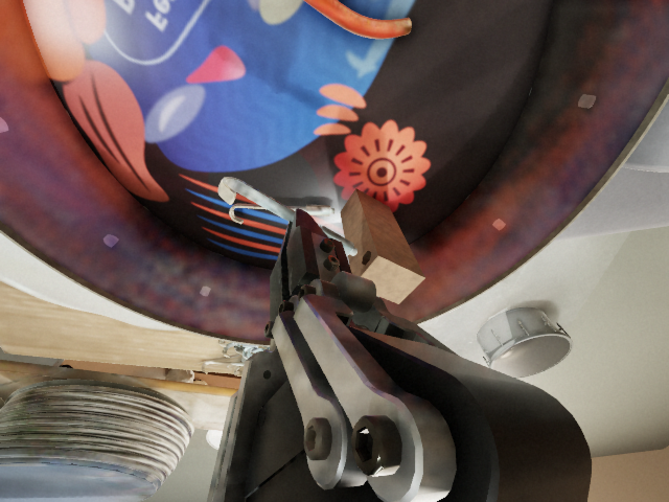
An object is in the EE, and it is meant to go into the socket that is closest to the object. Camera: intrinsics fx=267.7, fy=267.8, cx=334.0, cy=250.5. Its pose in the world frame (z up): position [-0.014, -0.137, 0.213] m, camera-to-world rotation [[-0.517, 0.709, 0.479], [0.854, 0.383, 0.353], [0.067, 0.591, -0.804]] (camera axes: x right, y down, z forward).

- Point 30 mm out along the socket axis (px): [321, 237]
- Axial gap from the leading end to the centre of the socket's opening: 10.2 mm
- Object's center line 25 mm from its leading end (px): [316, 230]
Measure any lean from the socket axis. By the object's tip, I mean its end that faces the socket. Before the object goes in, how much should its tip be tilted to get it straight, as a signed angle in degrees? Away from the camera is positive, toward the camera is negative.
+8°
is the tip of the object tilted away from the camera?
no
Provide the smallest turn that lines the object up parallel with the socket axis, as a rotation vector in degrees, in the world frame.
[-9, 0, 0]
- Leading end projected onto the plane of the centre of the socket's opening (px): [371, 259]
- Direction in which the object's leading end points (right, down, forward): [0.85, 0.47, 0.22]
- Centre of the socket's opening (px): [366, 257]
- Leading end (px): [356, 252]
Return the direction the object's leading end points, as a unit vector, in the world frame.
[0.00, 0.99, 0.16]
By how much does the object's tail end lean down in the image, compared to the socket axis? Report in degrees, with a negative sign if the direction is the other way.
-4
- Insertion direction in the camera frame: [0.85, 0.38, 0.35]
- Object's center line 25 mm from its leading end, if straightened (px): [315, 234]
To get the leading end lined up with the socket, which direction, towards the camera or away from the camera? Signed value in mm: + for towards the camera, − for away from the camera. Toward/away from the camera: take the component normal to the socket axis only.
-6.2
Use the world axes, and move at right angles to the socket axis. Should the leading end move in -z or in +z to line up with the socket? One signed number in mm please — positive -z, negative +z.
5.4
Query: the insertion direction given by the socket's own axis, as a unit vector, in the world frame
[0.00, 1.00, 0.00]
